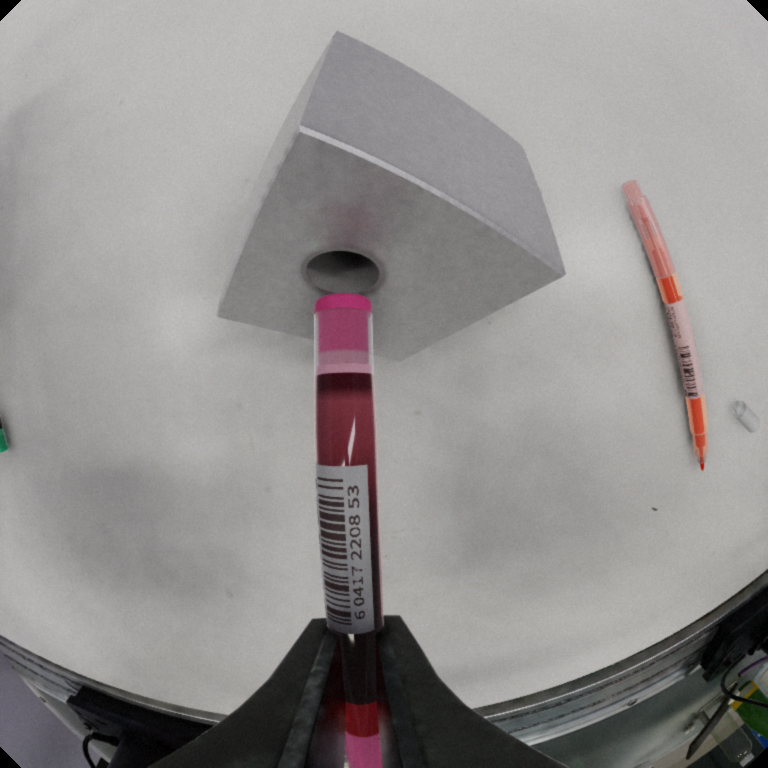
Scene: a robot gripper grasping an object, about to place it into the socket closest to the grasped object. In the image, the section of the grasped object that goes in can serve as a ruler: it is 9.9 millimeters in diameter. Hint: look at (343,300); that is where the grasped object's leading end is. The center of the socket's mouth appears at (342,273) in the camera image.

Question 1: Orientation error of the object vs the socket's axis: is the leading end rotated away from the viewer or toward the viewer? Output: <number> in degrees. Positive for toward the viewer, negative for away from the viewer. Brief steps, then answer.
If it were straight, the object would be seen about 59° from end-on
It's seen about 73° from end-on
Its back end leans 73 - 59 = 14° away from the viewer, so its leading end points toward the viewer
Answer: 14

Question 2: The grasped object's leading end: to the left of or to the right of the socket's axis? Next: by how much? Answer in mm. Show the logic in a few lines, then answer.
Leading end at (343,300), socket at (342,273)
Gap along the axis ≈ 2.6 mm
Pushed straight in, it lands at (343,288)
Its miss has a component of 2.7 px to the right
Scale that way ≈ 5.92 px/mm
Offset = 2.7 / 5.92 = 0.5 mm
Answer: right, 0.5 mm

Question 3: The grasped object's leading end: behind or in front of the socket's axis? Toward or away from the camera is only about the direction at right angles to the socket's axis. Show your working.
Leading end at (343,300), socket at (342,273)
Gap along the axis ≈ 2.6 mm
Pushed straight in, it lands at (343,288)
Its miss has a component of 14.3 px away from the viewer
Scale that way ≈ 3.29 px/mm
Offset = 14.3 / 3.29 = 4.3 mm
Answer: behind

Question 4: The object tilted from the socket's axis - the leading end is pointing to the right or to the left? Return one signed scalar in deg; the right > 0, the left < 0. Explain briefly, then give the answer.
Leading end at (343,300)
50 mm back along its center line: (352,586)
If it were straight, that would be at (330,614)
The difference has a component of 24.4 px to the right
At about 6.23 px/mm, that's 24.4 / 6.23 = 3.9 mm
Its back end leans asin(3.9 / 50) = 4° that way, so its leading end points to the left
Answer: -4
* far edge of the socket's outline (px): (340,293)
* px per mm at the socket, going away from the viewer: 3.5
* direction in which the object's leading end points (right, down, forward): [-0.03, -1.00, 0.07]
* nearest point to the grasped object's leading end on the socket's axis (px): (341,286)
